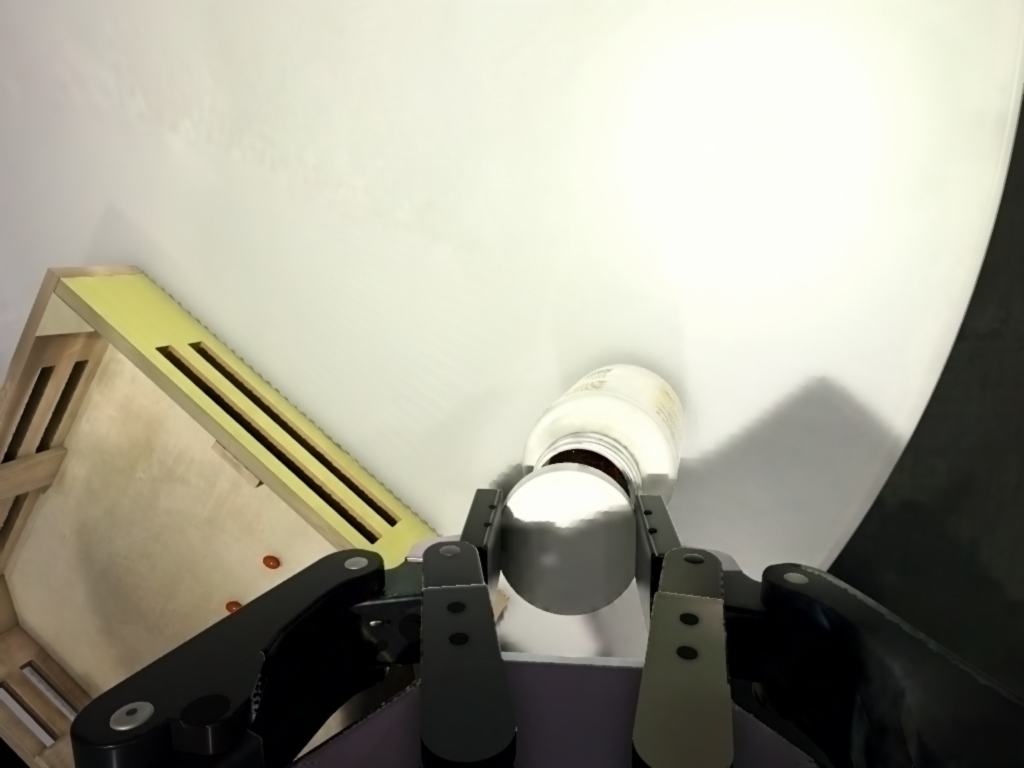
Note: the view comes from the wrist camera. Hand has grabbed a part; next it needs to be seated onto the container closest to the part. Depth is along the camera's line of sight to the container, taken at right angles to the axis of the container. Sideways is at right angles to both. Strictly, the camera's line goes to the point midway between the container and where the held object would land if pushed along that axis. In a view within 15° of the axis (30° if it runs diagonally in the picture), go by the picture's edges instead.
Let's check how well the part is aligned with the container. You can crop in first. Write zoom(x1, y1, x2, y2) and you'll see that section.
zoom(440, 460, 700, 720)
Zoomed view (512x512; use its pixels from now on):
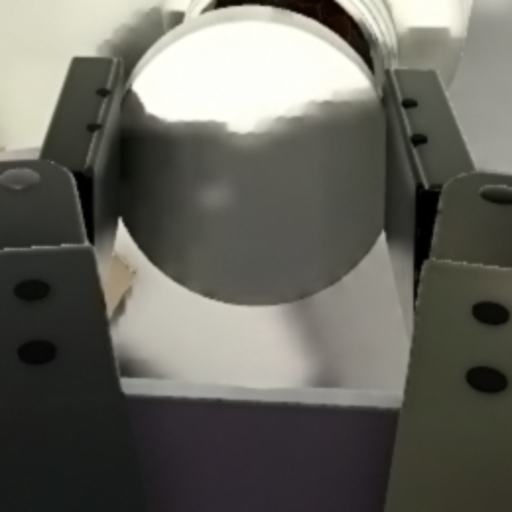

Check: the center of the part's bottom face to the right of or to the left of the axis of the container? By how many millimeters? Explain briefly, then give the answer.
Leading end at (251, 142), container at (278, 68)
Gap along the axis ≈ 28.9 mm
Pushed straight on, it lands at (291, 70)
Its miss has a component of 12.5 px to the right
Scale that way ≈ 6.14 px/mm
Offset = 12.5 / 6.14 = 2.0 mm
So: Right, 2.0 mm

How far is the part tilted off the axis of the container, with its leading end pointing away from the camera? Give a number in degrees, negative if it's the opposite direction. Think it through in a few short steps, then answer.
Leading end at (251, 142)
10 mm back along its center line: (252, 162)
If it were straight, that would be at (235, 172)
The difference has a component of 16.6 px nearer to the camera
At about 6.5 px/mm, that's 16.6 / 6.5 = 2.6 mm
Its tail end leans asin(2.6 / 10) = 15° that way, so its leading end points further from the camera
So: 15

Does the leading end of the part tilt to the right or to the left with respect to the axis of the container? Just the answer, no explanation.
Left

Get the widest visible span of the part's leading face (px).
279 px

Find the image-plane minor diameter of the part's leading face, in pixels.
271 px

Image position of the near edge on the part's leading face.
(315, 20)

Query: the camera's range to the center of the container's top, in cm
21.7 cm

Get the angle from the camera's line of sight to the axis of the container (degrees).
24 degrees

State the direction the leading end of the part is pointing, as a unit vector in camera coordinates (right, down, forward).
[0.08, -0.04, 1.00]

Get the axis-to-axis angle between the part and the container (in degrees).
17 degrees
